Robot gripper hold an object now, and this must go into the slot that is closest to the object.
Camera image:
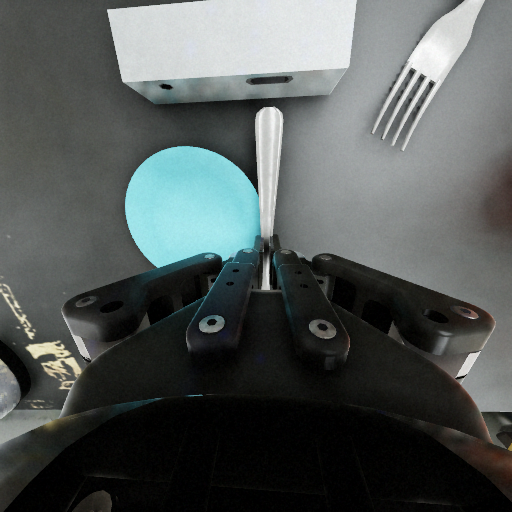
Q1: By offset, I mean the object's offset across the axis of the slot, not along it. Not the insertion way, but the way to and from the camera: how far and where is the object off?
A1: 3.3 mm too far from the camera
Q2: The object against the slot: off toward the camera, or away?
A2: away
